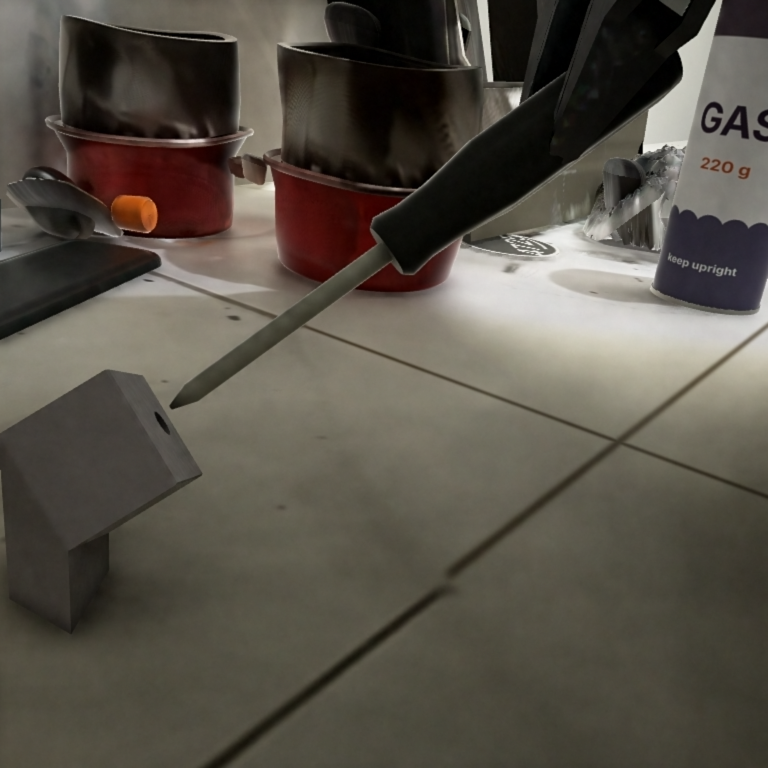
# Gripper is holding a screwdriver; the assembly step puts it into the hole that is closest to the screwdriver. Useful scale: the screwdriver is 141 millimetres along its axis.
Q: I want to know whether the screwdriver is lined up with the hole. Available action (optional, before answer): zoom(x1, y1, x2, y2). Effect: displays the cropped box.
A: zoom(120, 310, 310, 500)
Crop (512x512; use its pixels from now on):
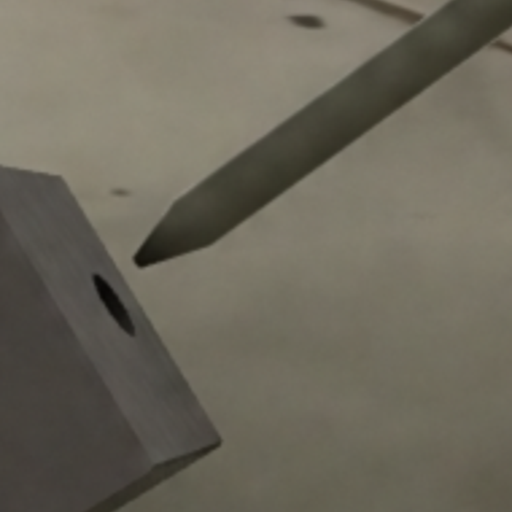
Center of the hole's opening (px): [114, 304]
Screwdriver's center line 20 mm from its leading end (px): [326, 125]
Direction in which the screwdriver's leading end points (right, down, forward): [-0.81, 0.59, -0.01]
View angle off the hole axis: 78 degrees
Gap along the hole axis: 0.0030 m
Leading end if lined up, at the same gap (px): [144, 286]
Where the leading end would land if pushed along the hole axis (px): [106, 281]
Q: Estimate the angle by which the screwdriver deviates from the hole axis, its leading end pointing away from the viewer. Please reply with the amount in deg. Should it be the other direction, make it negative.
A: +1
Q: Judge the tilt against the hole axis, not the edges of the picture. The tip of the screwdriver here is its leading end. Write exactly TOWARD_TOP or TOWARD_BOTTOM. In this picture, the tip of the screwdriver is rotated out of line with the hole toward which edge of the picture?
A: TOWARD_BOTTOM
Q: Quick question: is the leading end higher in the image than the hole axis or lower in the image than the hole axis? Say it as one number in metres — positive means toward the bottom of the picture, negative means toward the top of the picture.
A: -0.0020
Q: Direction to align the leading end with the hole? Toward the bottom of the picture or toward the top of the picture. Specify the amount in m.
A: 0.0020 m down
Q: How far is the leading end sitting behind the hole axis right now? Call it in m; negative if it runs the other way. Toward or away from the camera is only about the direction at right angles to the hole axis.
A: +0.0023
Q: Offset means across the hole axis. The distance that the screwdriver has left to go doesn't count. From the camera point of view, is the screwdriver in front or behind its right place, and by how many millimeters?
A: Behind, 2.3 mm
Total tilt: 5 degrees
